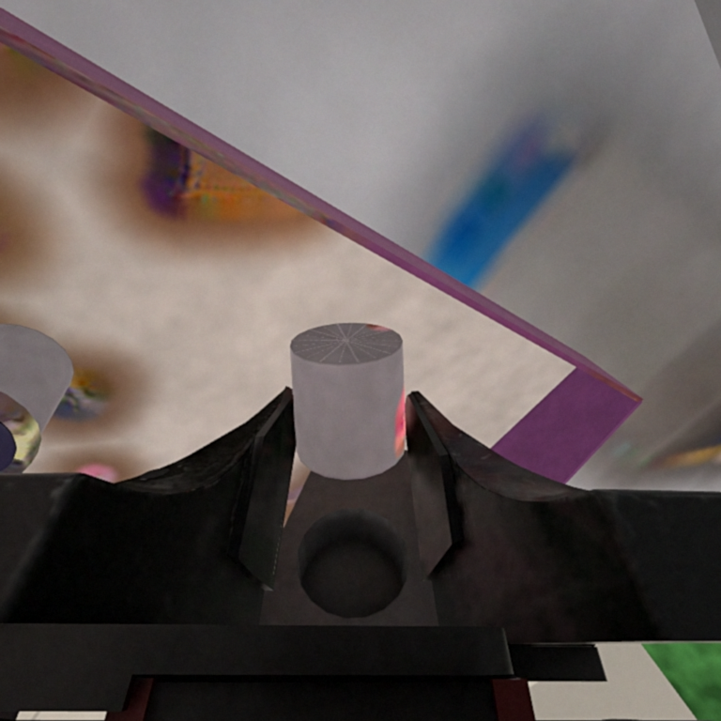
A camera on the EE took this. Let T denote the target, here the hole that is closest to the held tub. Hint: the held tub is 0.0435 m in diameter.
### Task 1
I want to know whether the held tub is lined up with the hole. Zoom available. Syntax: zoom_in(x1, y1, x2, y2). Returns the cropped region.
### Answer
zoom_in(100, 310, 500, 710)
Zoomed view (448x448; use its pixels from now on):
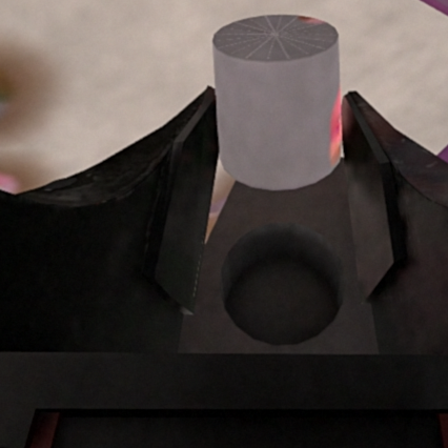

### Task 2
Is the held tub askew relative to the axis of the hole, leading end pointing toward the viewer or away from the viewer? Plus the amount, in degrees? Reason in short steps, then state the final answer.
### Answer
Leading end at [280, 148]
30 mm back along its center line: [277, 73]
If it were straight, that would be at [282, 80]
The difference has a component of 7.7 px away from the viewer
At about 1.77 px/mm, that's 7.7 / 1.77 = 4.4 mm
Its back end leans asin(4.4 / 30) = 8° that way, so its leading end points toward the viewer
=> Toward, 8°

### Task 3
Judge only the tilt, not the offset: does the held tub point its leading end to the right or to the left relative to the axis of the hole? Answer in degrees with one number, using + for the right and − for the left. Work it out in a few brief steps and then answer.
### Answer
Leading end at [280, 148]
30 mm back along its center line: [277, 73]
If it were straight, that would be at [282, 80]
The difference has a component of 5.1 px to the left
At about 3.06 px/mm, that's 5.1 / 3.06 = 1.7 mm
Its back end leans asin(1.7 / 30) = 3° that way, so its leading end points to the right
=> 3

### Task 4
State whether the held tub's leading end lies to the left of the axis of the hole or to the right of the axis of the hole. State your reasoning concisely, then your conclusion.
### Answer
Leading end at [280, 148], hole at [282, 276]
Gap along the axis ≈ 54.2 mm
Pushed straight in, it lands at [278, 239]
Its miss has a component of 5.0 px to the left
Scale that way ≈ 2.42 px/mm
Offset = 5.0 / 2.42 = 2.1 mm
=> Left

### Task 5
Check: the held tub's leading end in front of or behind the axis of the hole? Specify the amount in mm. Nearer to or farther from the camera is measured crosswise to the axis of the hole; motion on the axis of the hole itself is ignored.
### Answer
Behind, 16.0 mm

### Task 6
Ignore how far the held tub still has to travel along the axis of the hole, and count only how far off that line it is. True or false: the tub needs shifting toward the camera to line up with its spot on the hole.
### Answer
True

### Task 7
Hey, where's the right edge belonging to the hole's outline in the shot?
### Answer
[345, 277]

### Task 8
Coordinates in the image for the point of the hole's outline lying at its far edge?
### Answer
[283, 221]

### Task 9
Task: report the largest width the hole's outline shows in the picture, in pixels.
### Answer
126 px

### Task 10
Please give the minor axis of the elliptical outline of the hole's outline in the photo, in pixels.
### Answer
123 px

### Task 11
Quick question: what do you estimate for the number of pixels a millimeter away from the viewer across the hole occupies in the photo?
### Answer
2.4

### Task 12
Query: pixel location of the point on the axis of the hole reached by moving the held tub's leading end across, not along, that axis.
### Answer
[285, 183]
